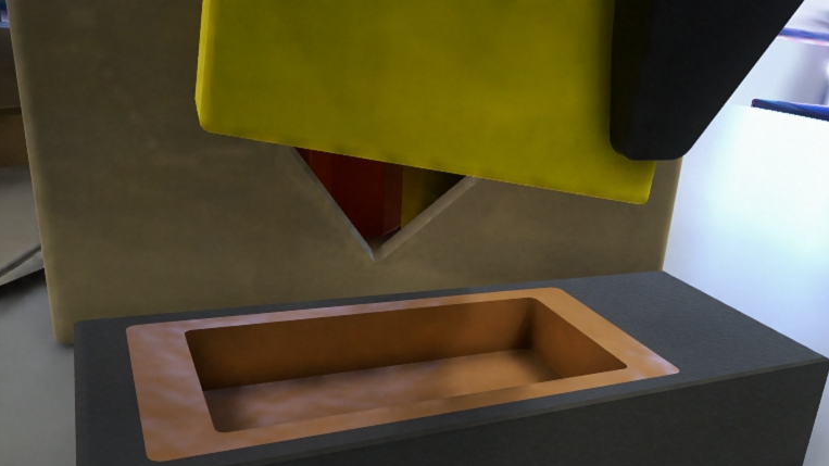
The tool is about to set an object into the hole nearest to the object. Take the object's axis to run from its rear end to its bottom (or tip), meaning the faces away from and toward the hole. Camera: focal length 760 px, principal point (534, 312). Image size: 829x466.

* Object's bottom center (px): (423, 156)
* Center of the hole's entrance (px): (411, 349)
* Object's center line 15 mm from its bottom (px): (441, 49)
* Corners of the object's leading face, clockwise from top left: (194, 105), (561, 171), (649, 207), (198, 131)
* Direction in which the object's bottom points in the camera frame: [-0.21, 0.94, 0.26]
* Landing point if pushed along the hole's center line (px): (412, 350)
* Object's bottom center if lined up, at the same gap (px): (422, 156)
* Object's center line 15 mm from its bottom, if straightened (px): (429, 47)

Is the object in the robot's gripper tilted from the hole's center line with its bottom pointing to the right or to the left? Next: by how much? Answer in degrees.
7 degrees left

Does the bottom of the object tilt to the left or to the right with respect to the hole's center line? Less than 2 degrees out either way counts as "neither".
Left

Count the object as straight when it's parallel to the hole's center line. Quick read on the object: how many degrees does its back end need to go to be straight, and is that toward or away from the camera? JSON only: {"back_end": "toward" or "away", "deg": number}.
{"back_end": "toward", "deg": 5}

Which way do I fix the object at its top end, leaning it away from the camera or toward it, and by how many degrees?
Toward the camera, 5°

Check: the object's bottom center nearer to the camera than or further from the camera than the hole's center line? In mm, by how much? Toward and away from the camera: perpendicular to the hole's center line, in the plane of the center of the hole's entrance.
0 mm

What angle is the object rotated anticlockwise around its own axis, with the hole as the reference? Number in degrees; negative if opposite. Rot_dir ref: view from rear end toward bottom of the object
-6

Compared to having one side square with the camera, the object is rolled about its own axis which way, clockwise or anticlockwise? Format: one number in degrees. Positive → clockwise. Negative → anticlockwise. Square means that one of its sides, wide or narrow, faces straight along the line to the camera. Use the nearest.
-17
